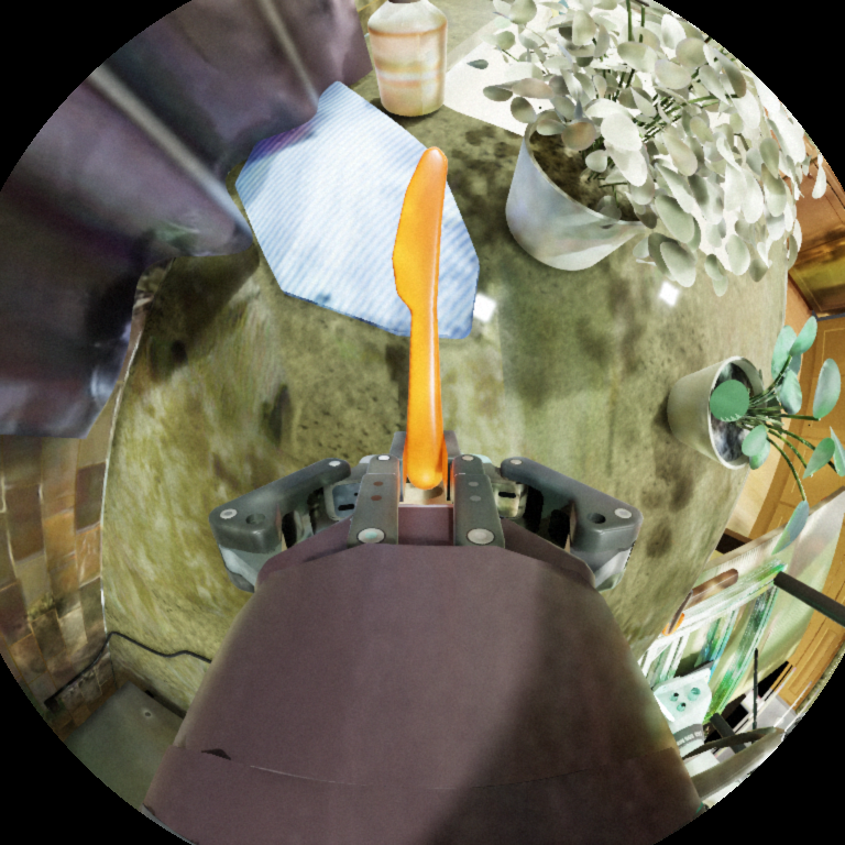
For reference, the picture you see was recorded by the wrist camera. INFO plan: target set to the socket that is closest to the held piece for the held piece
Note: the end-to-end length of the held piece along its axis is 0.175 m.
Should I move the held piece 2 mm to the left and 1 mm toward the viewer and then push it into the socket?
No. Tilt the held piece's tail end 5° to the left and 2° away from the viewer, pivoting on its leading end. Then make that move, and guide it straight in.
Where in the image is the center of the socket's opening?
(423, 492)
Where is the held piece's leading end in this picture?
(425, 488)
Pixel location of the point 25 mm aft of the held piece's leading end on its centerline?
(424, 449)
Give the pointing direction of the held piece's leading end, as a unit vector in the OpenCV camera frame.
[0.03, 0.92, 0.40]
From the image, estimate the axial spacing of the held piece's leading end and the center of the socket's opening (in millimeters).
2 mm
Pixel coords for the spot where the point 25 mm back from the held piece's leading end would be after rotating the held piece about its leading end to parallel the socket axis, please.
(420, 448)
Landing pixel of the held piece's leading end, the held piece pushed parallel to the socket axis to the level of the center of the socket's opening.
(426, 491)
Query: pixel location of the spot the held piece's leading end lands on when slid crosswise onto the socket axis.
(422, 490)
